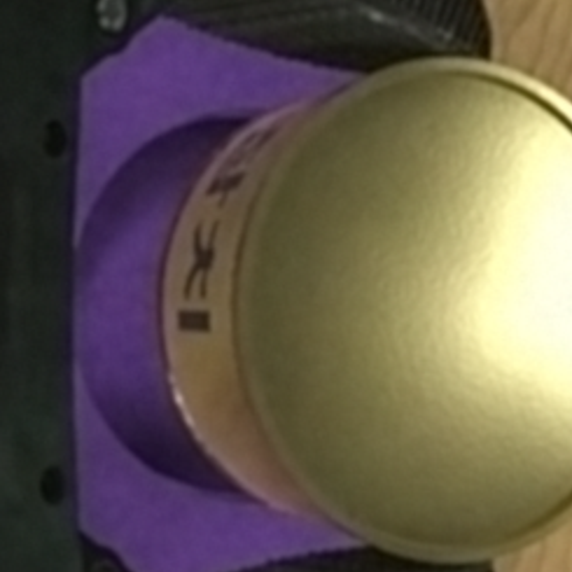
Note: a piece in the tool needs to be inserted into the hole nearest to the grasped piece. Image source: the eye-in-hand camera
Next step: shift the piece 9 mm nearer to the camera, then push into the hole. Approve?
Not yet. Tilt the piece's back end 6° nearer to the camera, pivoting on its leading end. Then make that move, and guide it straight in.
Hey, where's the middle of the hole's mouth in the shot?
(257,306)
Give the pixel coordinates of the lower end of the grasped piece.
(353,310)
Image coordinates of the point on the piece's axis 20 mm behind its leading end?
(407,310)
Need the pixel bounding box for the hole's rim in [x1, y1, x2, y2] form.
[68, 109, 430, 503]
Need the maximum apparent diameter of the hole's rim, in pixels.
395
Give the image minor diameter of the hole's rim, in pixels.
359
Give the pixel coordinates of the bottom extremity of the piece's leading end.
(356,523)
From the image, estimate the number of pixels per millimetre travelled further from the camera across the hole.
4.7
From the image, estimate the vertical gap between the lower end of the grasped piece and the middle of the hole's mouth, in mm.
34
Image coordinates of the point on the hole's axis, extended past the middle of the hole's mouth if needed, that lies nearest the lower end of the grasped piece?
(308,308)
